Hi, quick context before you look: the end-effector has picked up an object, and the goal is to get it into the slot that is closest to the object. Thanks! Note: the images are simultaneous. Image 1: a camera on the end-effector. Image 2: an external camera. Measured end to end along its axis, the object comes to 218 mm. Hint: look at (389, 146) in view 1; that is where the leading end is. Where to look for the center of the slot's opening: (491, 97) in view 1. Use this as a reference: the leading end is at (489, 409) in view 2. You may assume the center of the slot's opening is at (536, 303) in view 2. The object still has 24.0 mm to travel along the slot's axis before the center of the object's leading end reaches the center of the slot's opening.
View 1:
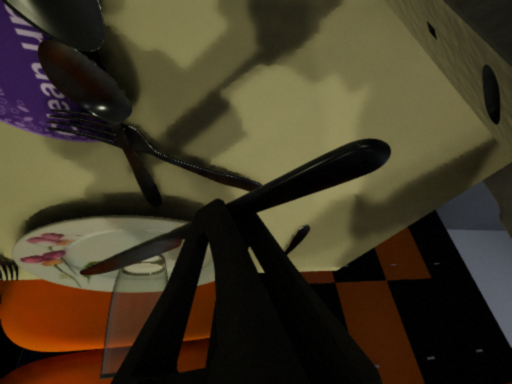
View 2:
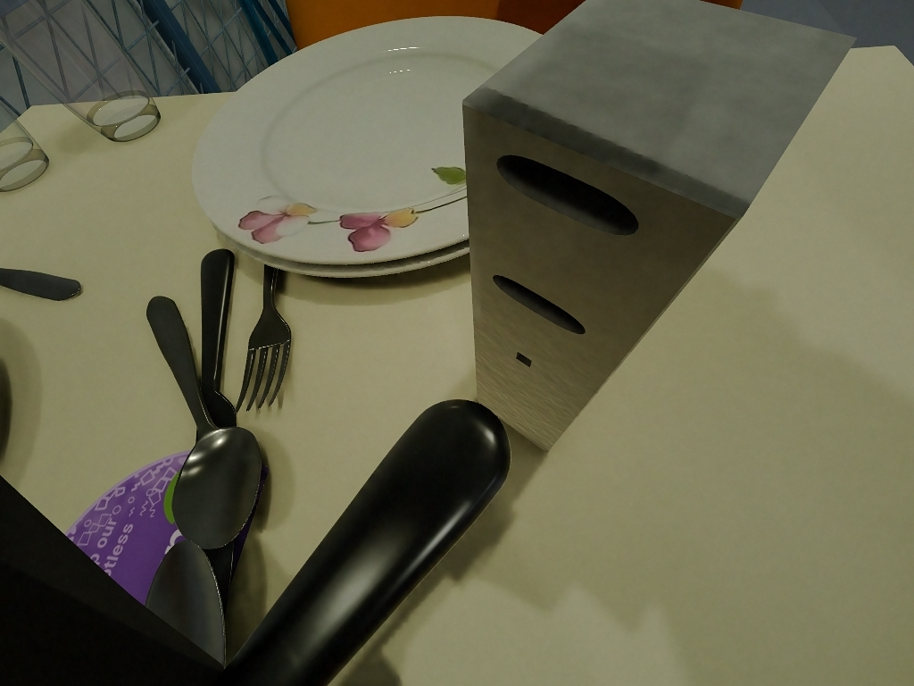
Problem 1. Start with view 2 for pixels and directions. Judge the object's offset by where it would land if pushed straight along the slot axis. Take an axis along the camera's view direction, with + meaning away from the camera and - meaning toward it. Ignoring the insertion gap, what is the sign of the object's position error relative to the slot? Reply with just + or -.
+
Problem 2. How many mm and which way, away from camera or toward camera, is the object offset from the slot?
2.9 mm away from the camera.
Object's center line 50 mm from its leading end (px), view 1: (262, 200)
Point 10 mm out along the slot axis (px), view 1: (444, 121)
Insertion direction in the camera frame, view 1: [0.74, -0.43, -0.51]
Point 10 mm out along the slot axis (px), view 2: (509, 336)
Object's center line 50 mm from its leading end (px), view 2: (309, 640)
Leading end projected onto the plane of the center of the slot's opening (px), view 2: (554, 326)
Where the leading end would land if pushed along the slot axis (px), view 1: (482, 98)
